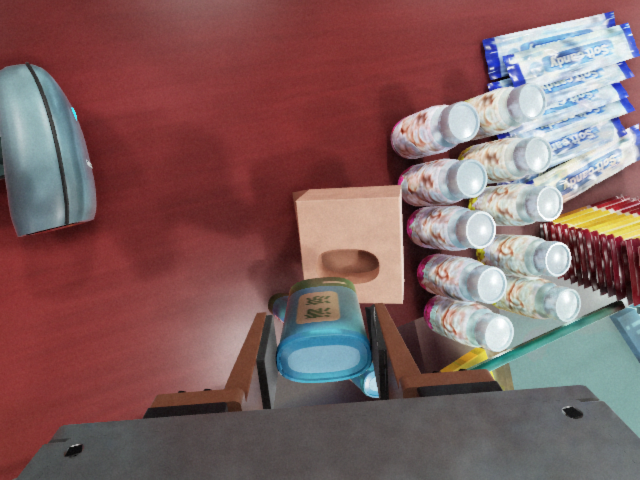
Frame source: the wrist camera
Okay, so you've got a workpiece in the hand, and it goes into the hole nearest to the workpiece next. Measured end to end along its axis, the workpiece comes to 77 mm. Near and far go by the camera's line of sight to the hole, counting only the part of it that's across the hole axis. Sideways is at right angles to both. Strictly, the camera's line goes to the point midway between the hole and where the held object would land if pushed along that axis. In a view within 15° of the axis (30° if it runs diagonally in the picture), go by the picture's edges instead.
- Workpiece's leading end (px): [322, 294]
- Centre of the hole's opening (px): [346, 266]
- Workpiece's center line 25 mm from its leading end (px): [322, 311]
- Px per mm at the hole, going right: 1.5
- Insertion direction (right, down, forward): [0.20, -0.30, 0.93]
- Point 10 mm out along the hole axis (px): [344, 272]
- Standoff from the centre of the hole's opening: 38 mm
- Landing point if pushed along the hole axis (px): [333, 271]
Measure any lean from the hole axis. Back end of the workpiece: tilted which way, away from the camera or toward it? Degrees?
Toward the camera, 9°
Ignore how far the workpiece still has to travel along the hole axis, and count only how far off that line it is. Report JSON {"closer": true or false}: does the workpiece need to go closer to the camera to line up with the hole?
{"closer": true}
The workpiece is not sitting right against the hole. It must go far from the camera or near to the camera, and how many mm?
Near to the camera, by 7 mm.
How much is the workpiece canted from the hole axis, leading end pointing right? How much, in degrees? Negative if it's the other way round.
-9
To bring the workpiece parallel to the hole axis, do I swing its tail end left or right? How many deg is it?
9 degrees left
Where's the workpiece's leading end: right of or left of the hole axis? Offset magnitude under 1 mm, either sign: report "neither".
Left
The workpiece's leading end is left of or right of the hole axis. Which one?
Left
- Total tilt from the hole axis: 13 degrees
